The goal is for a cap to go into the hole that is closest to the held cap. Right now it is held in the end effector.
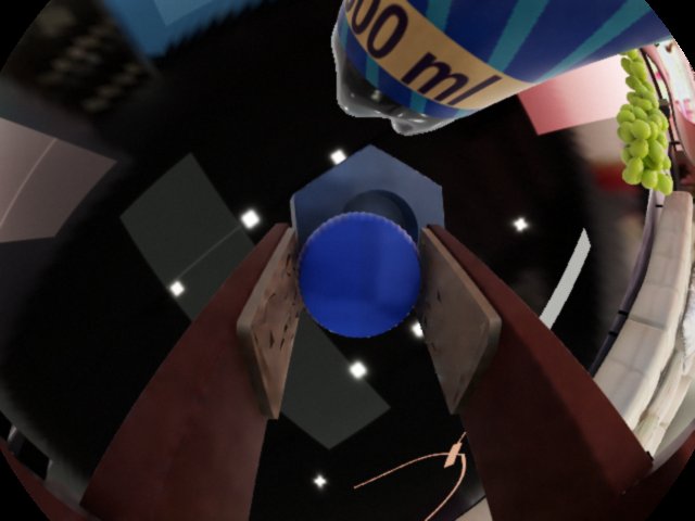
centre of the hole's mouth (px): (379, 234)
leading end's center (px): (357, 266)
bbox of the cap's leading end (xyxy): [302, 211, 410, 317]
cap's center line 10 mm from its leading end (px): (359, 275)
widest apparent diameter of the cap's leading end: 108 px
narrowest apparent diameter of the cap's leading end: 105 px
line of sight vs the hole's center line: 21.3°
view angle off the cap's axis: 13.2°
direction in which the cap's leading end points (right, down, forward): [-0.02, -0.20, 0.98]
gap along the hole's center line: 17 mm
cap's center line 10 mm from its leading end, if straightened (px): (368, 272)
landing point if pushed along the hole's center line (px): (342, 259)
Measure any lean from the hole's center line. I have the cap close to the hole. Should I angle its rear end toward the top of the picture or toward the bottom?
Top
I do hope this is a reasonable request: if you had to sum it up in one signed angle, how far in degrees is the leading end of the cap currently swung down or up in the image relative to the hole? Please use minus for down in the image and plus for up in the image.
+7.2°
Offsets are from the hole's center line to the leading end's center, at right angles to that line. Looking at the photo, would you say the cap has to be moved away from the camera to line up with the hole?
Yes
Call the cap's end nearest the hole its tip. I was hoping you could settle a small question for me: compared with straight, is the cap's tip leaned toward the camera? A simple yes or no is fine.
No
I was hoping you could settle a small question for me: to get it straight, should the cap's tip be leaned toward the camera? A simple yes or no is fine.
Yes
